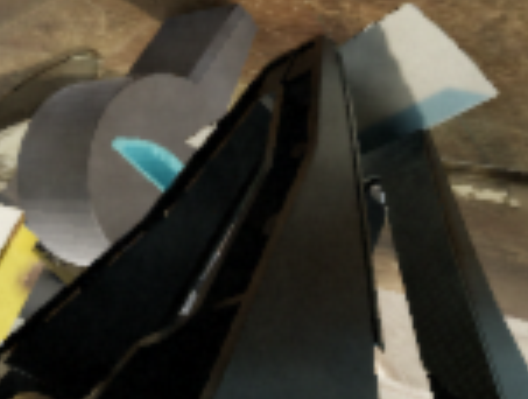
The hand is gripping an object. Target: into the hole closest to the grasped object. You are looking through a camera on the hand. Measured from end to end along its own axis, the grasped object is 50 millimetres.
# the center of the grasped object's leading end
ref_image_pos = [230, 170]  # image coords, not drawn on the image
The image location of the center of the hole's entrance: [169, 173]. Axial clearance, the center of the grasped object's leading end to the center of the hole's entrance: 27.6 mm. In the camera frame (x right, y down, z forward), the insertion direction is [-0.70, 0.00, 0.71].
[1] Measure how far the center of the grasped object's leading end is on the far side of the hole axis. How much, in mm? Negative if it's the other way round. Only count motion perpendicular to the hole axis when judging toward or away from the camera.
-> -9

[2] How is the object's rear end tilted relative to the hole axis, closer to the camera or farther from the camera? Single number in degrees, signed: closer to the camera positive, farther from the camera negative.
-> 0

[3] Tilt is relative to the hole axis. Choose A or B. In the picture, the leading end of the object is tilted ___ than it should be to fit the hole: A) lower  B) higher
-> A

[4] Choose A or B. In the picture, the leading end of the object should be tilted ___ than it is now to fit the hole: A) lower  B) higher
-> B
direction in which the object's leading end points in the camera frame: [-0.65, 0.37, 0.66]
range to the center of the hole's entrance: 17.9 cm
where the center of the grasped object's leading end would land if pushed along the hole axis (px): [137, 171]
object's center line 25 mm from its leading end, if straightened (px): [337, 169]
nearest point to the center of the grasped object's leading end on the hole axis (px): [261, 173]
